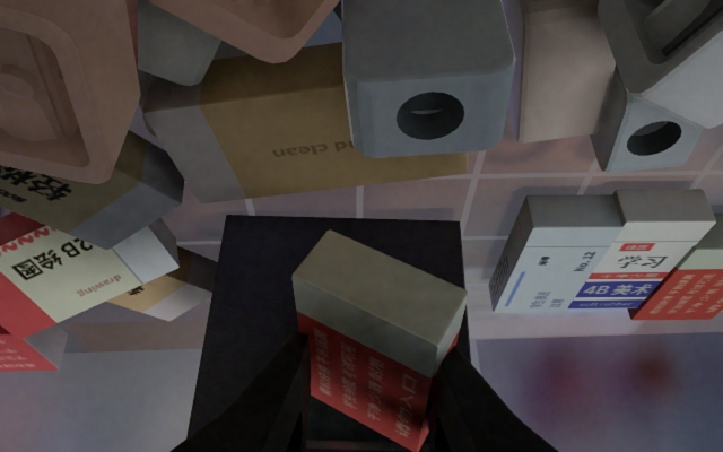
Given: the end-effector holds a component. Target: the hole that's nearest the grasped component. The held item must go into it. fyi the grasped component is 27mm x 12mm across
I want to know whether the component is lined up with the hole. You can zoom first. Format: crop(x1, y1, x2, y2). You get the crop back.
crop(210, 192, 470, 452)
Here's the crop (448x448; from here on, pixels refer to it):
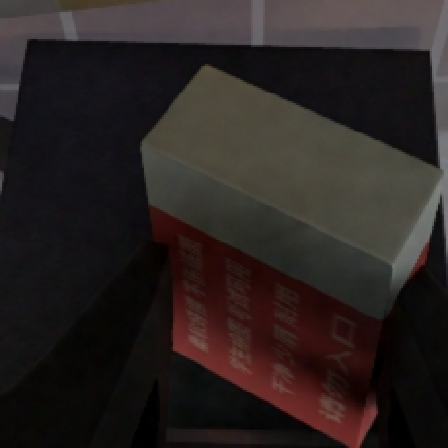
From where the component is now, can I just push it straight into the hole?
Not yet. Swing the component's back end 7° towards the camera, pivoting on its leading end. Roll it 28° counterclockwise, as seen from its back end. Then guide it straight in.
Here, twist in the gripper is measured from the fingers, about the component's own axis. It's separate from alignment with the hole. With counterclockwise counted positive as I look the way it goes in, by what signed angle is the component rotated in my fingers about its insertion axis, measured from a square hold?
-28°
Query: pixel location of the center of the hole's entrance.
(275, 370)
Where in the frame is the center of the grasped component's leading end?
(282, 359)
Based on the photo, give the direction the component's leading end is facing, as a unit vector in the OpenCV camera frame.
[0.00, 0.65, 0.76]
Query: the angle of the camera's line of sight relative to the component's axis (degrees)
25°
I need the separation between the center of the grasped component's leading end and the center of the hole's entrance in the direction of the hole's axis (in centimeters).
0.41 cm
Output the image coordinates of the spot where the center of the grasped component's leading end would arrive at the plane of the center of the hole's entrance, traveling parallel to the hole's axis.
(281, 369)
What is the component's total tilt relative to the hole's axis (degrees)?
7°
